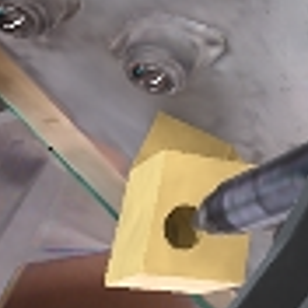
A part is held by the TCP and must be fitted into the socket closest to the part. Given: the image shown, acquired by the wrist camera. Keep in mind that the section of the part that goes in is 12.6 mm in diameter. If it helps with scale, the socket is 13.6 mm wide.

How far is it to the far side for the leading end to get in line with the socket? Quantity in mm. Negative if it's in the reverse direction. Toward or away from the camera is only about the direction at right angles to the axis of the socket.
3.2
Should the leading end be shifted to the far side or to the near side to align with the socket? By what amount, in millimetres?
3.2 mm to the far side
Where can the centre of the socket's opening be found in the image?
(184, 226)
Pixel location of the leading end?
(194, 222)
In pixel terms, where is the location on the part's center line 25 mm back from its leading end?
(227, 209)
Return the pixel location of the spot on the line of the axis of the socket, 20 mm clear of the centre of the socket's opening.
(209, 217)
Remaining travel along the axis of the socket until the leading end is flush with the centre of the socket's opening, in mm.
Hard to tell at this size: about 10 to 38 mm. A closer look would help.
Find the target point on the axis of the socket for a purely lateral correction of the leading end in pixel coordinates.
(204, 219)
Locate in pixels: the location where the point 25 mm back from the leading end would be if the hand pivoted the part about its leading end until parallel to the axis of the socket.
(228, 209)
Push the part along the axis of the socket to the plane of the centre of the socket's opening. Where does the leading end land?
(175, 230)
